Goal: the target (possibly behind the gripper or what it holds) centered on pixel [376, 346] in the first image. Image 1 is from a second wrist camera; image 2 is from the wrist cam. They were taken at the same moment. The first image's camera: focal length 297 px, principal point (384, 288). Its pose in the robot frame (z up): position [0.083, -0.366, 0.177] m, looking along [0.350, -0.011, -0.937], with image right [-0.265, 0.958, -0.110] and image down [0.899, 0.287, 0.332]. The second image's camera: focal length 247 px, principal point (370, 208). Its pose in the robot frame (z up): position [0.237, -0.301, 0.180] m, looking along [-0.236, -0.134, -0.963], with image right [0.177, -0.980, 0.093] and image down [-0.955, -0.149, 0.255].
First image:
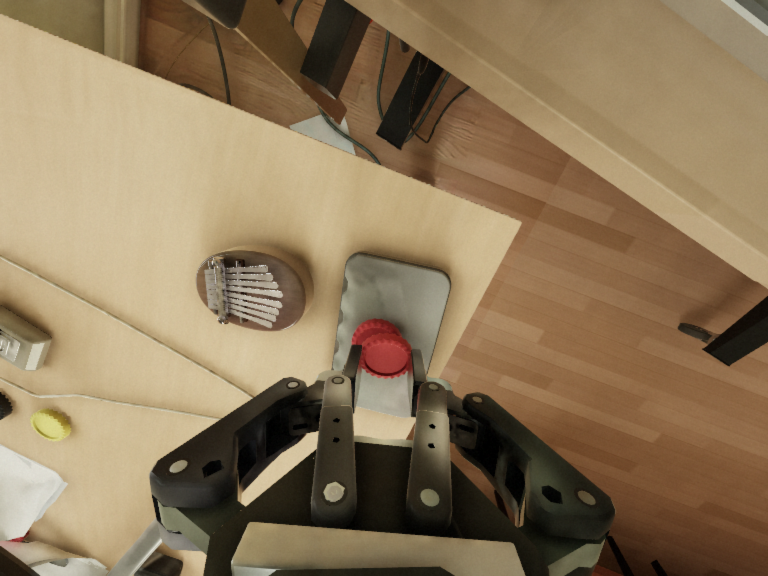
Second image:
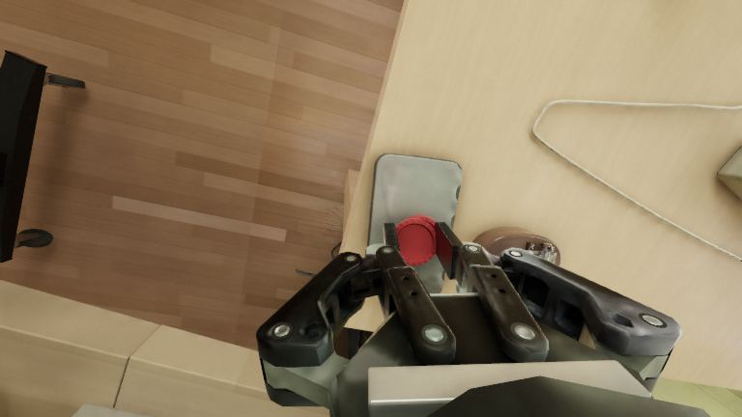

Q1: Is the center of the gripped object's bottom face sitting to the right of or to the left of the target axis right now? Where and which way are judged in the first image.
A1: right

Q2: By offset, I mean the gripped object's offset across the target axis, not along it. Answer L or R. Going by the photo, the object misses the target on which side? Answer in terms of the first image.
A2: R

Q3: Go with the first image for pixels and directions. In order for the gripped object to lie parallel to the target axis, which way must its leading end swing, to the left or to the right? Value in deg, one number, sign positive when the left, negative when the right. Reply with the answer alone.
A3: -6

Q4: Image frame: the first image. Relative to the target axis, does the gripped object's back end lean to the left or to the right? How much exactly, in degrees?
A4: right, 6°

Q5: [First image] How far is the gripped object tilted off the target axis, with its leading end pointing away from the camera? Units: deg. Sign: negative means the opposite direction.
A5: -11

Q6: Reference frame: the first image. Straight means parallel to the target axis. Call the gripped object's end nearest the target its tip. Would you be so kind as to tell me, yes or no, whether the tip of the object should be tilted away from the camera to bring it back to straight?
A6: Yes
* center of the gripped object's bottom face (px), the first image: (386, 352)
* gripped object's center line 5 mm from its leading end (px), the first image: (385, 358)
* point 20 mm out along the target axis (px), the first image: (371, 364)
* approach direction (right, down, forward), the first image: [0.11, -0.33, 0.94]
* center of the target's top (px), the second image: (420, 238)
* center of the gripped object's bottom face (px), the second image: (413, 241)
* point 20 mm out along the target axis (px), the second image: (429, 249)
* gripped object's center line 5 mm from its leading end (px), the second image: (414, 242)
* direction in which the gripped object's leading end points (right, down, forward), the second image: [0.00, -0.05, 1.00]
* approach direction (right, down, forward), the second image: [-0.09, -0.25, 0.96]
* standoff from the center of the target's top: 5 mm
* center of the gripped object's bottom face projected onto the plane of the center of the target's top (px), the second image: (411, 238)
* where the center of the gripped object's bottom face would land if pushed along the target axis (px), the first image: (387, 348)
